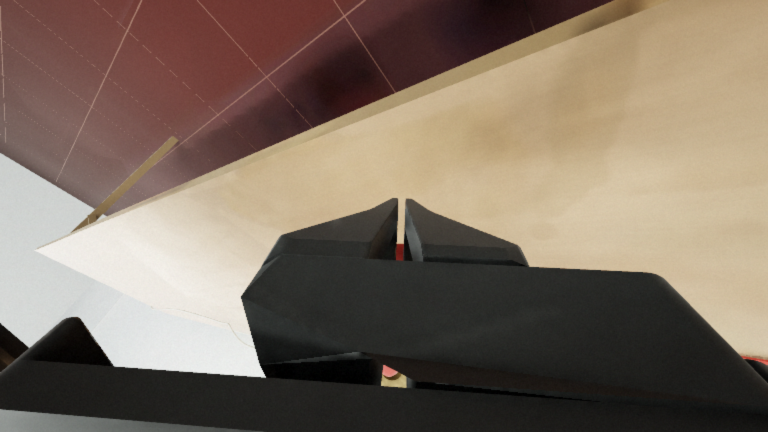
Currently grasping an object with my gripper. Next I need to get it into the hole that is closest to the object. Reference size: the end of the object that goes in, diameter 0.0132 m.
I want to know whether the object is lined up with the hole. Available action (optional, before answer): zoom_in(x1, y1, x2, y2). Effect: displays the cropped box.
zoom_in(340, 330, 440, 430)
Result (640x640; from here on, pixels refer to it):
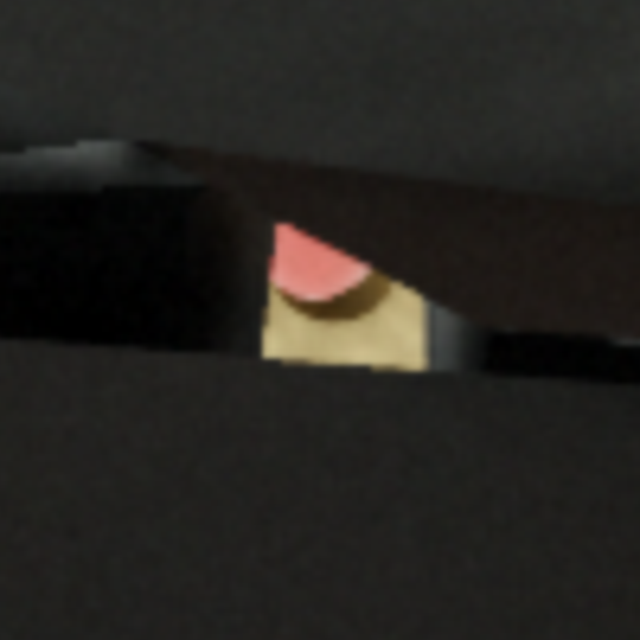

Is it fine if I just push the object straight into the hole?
Not yet. Tilt the object's tail end 17° down in the image, pivoting on its leading end. Shift the object 0.3 cm right and 0.4 cm up in the image. Then slide it straight in.
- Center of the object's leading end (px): (314, 241)
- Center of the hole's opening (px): (332, 242)
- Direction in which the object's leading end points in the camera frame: [-0.04, 0.78, 0.62]
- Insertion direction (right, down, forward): [-0.02, 0.56, 0.83]
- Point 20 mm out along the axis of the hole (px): (340, 210)
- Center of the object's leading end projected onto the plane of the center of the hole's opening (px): (305, 287)
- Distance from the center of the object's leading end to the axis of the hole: 0.5 cm
